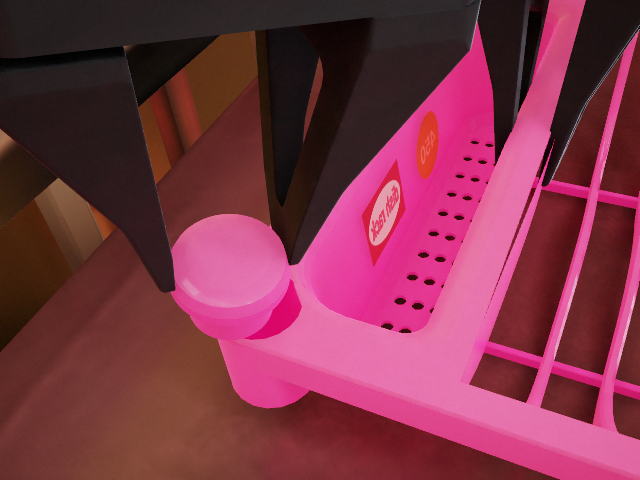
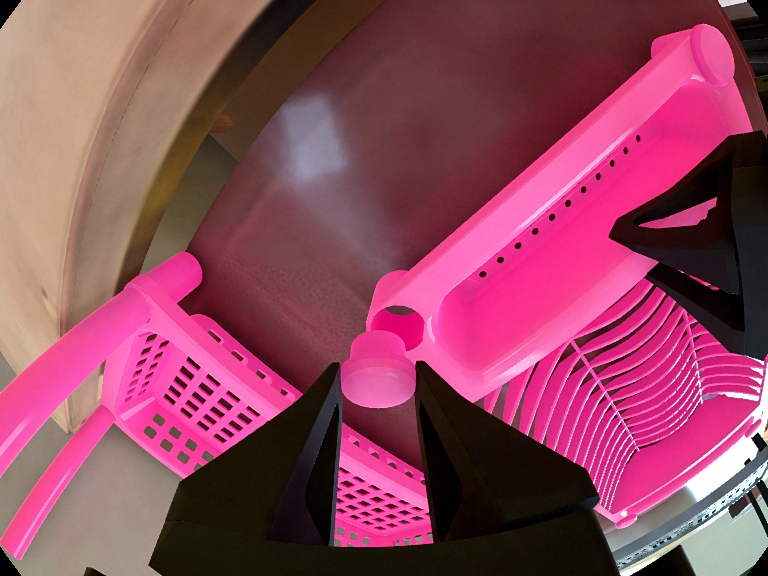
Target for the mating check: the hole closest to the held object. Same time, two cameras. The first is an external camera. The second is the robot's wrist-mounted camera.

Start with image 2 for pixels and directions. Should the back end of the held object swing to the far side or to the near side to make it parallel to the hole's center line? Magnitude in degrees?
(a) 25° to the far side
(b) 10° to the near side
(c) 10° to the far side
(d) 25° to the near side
b

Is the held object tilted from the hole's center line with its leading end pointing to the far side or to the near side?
near side

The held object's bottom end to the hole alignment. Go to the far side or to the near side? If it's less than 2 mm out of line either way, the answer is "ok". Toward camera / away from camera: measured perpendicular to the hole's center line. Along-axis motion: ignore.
near side
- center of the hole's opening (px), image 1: (260, 304)
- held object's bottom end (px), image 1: (231, 302)
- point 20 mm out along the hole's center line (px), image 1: (248, 254)
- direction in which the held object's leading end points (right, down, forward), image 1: [-0.08, 0.60, 0.80]
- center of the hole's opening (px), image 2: (398, 329)
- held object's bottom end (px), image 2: (378, 349)
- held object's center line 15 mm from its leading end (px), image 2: (378, 378)
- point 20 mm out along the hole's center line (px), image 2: (395, 359)
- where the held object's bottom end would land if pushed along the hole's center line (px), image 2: (380, 336)
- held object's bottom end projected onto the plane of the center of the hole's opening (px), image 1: (237, 323)

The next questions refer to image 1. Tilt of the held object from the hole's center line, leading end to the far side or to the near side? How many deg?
11° to the far side

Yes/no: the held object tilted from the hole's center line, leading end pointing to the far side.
yes

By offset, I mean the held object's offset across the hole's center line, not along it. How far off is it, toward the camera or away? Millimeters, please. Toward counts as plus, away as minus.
+4.4 mm

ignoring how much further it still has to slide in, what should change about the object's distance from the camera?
make it farther

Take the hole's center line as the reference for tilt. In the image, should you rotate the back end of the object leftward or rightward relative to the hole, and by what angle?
Leftward, 7°

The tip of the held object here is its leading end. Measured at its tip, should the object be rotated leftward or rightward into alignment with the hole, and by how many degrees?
Rightward, 7°
